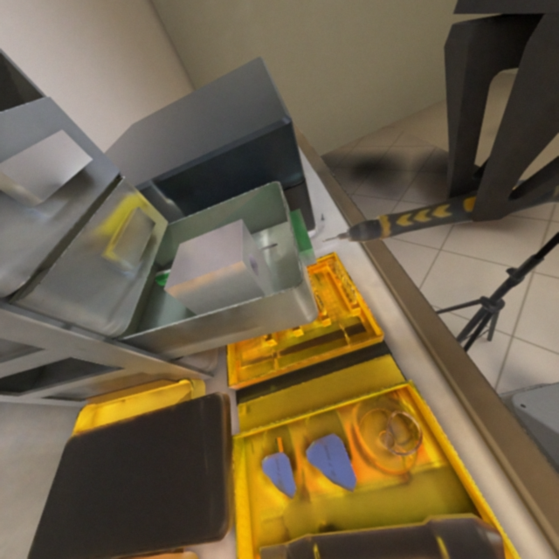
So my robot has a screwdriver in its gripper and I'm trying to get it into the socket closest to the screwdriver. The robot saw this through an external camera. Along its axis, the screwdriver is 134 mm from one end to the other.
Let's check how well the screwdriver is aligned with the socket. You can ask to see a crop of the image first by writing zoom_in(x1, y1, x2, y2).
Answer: zoom_in(170, 120, 420, 370)
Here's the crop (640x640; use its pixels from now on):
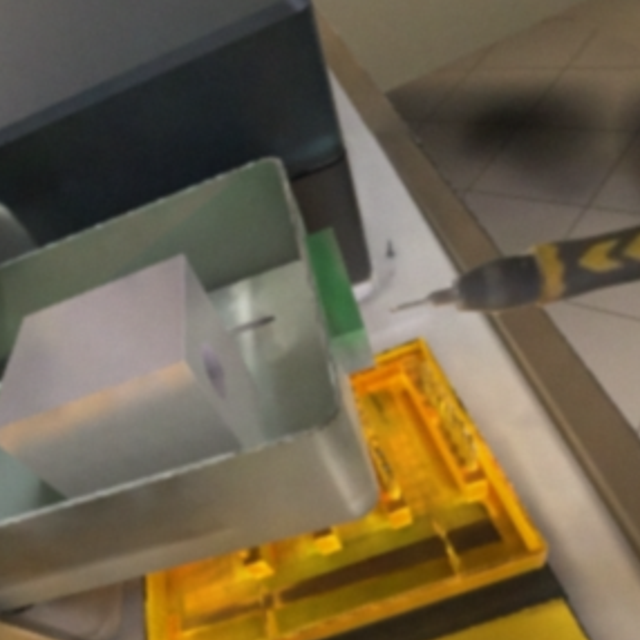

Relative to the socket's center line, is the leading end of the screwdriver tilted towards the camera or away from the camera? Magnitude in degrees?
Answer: Away, 3.1 degrees

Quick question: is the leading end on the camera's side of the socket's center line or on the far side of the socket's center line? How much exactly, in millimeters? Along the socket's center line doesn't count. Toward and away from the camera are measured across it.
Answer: Hard to tell from this view: somewhere between 4.0 mm to the camera's side and 7.0 mm to the far side. A closer look or another angle would help.

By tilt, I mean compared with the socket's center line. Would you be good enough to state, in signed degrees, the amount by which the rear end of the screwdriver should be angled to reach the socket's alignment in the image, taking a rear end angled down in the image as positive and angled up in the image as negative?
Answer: -7.3°

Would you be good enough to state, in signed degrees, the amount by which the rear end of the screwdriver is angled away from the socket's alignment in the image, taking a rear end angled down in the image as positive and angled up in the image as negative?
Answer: +7.3°
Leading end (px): (390, 310)
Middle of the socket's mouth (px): (215, 371)
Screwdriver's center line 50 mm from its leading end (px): (596, 264)
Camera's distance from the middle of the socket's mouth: 14.3 cm
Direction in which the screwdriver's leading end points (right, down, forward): [-0.96, 0.18, 0.20]
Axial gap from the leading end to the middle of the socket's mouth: 50.2 mm
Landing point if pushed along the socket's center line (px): (216, 372)
